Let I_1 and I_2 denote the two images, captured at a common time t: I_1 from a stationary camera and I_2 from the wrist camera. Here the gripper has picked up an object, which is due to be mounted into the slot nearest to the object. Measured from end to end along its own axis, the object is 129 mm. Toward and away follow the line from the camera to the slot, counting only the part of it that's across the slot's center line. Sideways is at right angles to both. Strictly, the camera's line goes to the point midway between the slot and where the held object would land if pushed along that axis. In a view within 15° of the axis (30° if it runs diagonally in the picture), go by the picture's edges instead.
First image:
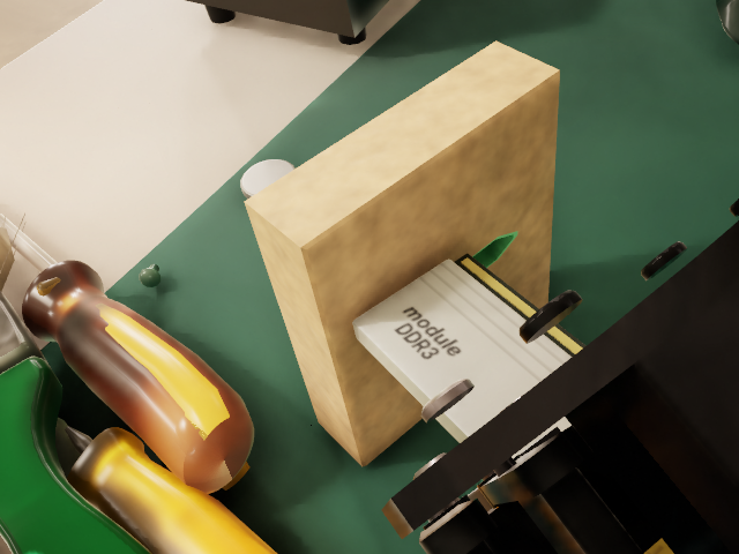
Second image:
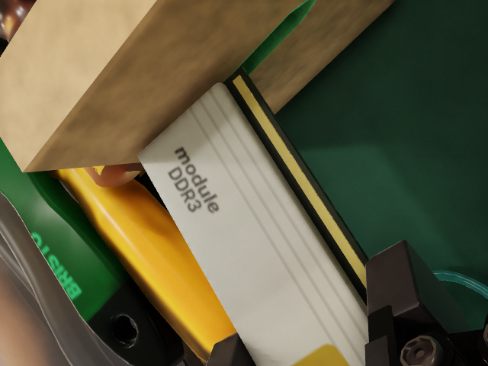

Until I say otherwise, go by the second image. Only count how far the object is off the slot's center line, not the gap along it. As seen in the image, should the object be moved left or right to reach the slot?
Right
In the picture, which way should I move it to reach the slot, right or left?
right
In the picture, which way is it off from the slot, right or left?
left
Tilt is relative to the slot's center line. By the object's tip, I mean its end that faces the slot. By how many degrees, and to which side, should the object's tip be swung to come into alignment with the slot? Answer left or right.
5 degrees, left
